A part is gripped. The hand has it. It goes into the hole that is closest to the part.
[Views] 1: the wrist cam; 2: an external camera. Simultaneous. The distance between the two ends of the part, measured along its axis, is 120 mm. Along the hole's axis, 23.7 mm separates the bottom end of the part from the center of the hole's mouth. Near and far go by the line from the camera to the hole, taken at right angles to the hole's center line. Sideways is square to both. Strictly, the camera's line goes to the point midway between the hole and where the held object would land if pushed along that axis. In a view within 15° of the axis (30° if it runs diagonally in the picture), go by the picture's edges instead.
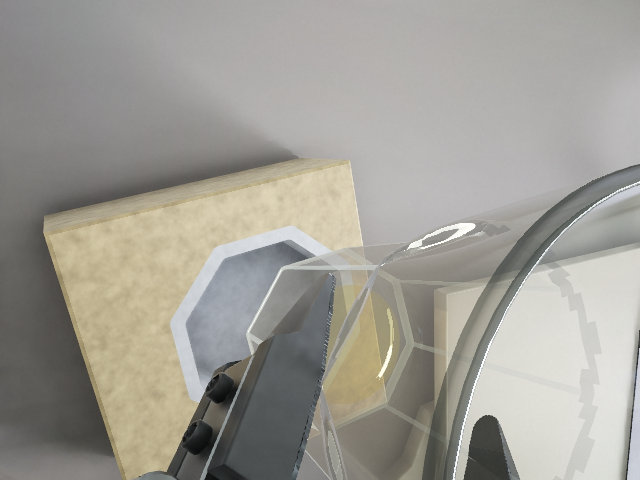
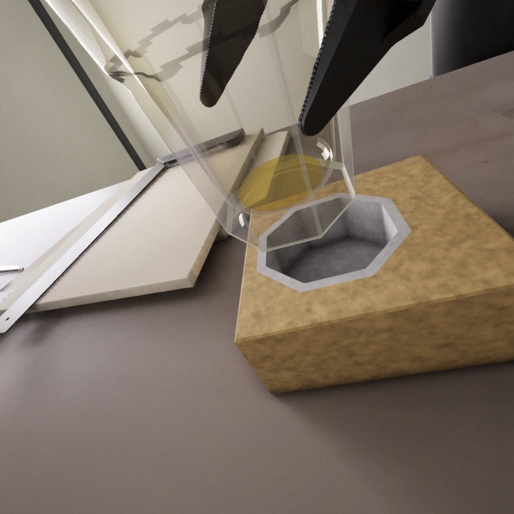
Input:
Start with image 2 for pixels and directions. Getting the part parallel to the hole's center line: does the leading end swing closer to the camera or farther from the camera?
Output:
Closer
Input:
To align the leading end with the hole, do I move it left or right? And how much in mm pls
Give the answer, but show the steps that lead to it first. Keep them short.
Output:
Leading end at x=286, y=201, hole at x=324, y=234
Gap along the axis ≈ 23.7 mm
Pushed straight in, it lands at x=300, y=239
Its miss has a component of 24.4 px left
Scale that way ≈ 1.97 px/mm
Offset = 24.4 / 1.97 = 12.4 mm
So: Right, 12.4 mm
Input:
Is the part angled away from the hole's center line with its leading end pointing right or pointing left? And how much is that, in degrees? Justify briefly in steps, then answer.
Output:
Leading end at x=286, y=201
50 mm back along its center line: x=249, y=96
If it were straight, that would be at x=246, y=90
The difference has a component of 1.7 px right
At about 2.75 px/mm, that's 1.7 / 2.75 = 0.6 mm
Its tail end leans asin(0.6 / 50) = 1° that way, so its leading end points left
So: Left, 1 degree
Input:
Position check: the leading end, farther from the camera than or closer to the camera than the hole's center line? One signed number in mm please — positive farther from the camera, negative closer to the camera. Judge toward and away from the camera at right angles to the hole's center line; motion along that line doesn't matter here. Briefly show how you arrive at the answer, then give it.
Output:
Image 2: leading end at x=286, y=201, hole at x=324, y=234
Image 1: leading end at x=333, y=338, hole at x=274, y=327
Let g be the gap along the axis, d the offset away from image 2's camera, and s the offset to the right in image 2
s ≈ -12.4 mm
In image 2 it looks 20.1 mm out along the axis: 0.81 g + 0.58 d + 0.03 s = 20.1
In image 1 it looks -9.5 mm across the axis (down is positive): 0.51 d + 0.86 s = -9.5
Solving: g = 23.6 mm, d = 2.3 mm
So: +2.3
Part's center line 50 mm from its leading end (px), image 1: x=413, y=368
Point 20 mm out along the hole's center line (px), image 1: x=296, y=344
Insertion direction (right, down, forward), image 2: [0.36, 0.74, 0.57]
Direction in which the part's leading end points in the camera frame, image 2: [0.34, 0.62, 0.71]
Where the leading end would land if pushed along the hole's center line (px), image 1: x=303, y=318
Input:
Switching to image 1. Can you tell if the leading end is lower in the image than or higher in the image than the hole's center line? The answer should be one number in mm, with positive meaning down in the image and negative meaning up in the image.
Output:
-9.2
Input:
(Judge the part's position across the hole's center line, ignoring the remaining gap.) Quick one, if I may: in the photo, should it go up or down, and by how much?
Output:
Down, 9.2 mm
